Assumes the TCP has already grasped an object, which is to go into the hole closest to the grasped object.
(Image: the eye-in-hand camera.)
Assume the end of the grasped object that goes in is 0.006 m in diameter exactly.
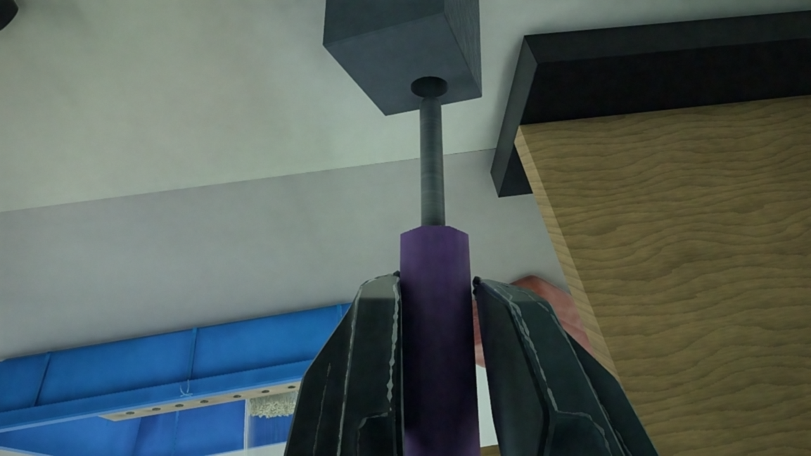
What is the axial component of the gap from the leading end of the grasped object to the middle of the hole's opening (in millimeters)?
3.2 mm
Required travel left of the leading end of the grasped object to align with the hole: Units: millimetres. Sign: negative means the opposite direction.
0.2
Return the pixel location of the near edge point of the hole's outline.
(429, 76)
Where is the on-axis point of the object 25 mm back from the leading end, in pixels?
(432, 177)
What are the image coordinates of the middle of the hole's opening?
(429, 87)
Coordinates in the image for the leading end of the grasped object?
(430, 98)
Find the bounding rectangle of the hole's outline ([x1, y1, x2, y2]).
[410, 76, 448, 97]
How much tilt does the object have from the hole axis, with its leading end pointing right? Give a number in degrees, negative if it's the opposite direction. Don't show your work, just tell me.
-1
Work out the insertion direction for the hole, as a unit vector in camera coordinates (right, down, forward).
[0.02, -0.96, 0.27]
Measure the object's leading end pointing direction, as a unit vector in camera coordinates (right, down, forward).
[0.00, -0.92, 0.40]
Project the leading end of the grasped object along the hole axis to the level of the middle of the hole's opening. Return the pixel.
(430, 88)
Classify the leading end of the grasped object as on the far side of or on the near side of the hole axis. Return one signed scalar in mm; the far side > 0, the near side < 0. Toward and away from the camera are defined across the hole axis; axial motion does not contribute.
0.4
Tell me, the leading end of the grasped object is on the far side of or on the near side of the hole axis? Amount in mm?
Far side, 0.4 mm
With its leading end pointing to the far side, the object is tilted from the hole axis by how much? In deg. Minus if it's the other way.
8
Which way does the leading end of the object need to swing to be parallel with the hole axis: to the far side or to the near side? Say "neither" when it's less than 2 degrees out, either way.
Near side
